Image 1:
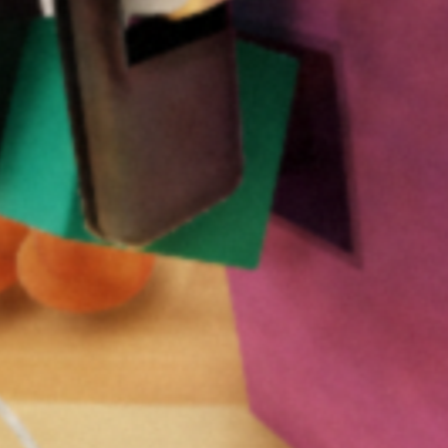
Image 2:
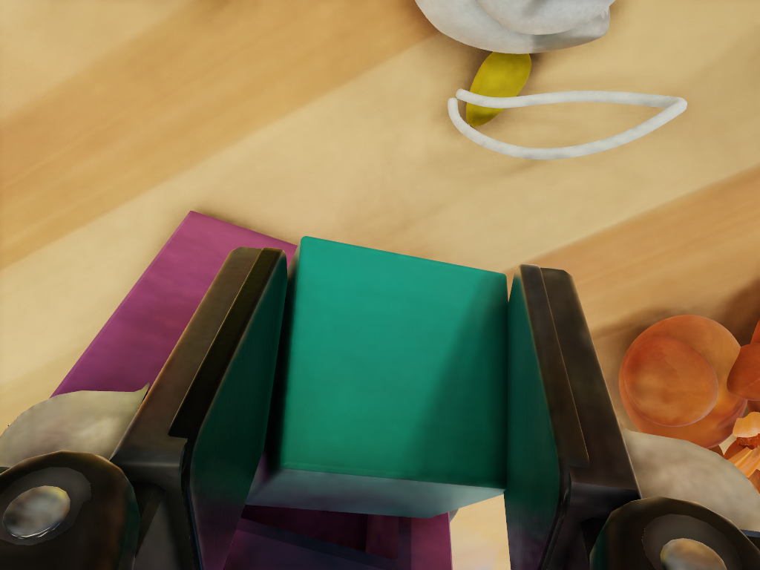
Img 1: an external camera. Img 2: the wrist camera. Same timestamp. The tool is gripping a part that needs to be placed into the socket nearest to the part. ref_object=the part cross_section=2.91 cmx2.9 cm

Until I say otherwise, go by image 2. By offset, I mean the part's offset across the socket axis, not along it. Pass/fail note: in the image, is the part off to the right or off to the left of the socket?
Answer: Off to the right
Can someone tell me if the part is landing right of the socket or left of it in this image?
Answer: It's landing right of it.
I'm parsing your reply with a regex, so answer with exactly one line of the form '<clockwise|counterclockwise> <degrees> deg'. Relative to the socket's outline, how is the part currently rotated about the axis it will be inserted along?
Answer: counterclockwise 12 deg
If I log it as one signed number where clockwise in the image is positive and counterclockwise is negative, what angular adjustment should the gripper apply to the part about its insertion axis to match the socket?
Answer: 12°
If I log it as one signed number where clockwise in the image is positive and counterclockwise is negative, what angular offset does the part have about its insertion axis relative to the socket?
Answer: -12°
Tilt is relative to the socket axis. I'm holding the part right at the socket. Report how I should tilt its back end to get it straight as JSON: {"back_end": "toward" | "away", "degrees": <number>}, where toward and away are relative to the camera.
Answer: {"back_end": "away", "degrees": 31}
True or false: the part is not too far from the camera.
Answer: False
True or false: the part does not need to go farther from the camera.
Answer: True
